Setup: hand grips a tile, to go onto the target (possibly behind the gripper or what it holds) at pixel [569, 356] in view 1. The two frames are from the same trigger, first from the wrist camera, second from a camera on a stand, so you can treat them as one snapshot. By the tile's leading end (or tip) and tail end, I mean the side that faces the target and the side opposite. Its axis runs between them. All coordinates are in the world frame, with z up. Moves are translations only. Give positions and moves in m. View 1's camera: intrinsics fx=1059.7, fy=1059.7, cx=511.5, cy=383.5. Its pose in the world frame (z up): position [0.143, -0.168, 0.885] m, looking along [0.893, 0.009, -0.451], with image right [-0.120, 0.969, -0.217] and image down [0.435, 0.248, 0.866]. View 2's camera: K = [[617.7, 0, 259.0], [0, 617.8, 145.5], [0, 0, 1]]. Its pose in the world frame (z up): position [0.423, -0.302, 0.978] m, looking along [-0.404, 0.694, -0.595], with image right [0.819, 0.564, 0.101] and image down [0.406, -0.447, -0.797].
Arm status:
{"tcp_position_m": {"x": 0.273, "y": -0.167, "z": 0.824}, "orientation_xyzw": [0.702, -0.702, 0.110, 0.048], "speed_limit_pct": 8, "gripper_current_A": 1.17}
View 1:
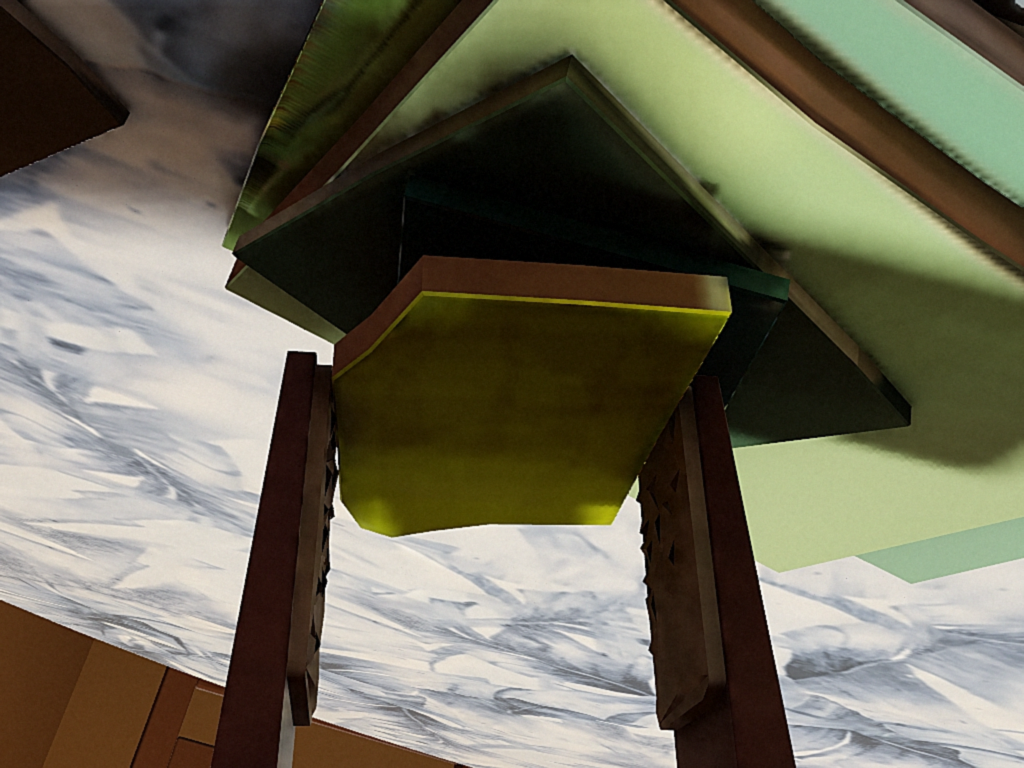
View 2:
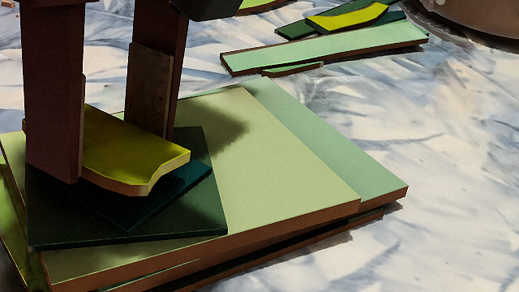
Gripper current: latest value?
1.17 A
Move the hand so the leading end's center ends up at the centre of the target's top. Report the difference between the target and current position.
{"x": 0.002, "y": 0.008, "z": -0.012}
